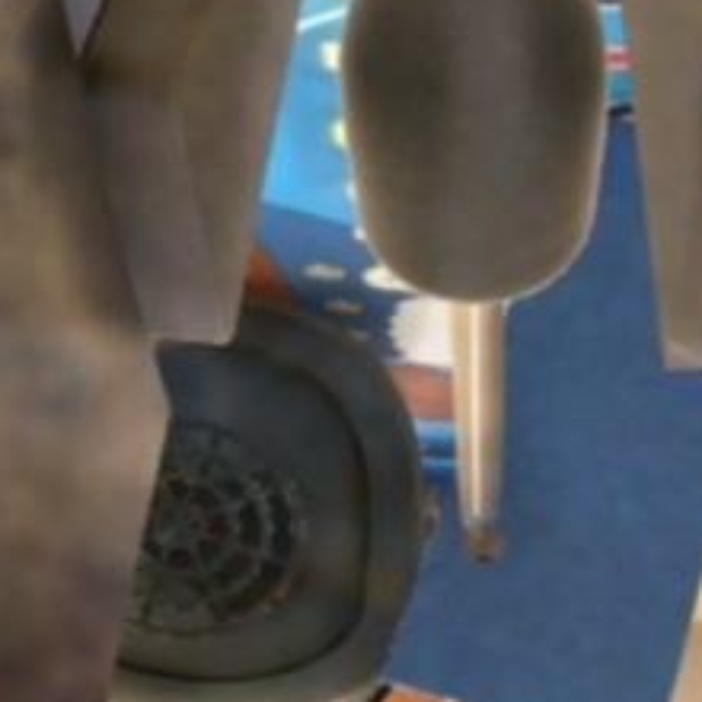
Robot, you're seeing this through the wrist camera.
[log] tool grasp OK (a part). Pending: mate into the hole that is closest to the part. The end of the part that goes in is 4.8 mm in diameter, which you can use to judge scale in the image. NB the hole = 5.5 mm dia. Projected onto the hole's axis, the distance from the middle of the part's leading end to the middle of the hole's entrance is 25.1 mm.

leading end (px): [480, 530]
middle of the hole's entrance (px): [484, 543]
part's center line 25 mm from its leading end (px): [480, 456]
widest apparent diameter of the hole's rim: 39 px
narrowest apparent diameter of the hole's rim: 34 px
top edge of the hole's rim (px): [484, 526]
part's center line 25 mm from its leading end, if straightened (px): [482, 499]
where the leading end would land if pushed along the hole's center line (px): [479, 553]
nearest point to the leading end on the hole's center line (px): [485, 518]
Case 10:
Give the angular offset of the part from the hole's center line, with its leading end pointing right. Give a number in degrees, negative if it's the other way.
1
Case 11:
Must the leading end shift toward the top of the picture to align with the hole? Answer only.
yes
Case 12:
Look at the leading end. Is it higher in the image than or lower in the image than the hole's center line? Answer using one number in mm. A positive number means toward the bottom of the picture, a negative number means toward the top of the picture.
1.6
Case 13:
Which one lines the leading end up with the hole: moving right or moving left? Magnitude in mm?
0.6 mm right
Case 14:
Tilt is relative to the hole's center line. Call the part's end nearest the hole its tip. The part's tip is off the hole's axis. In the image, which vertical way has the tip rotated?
Down
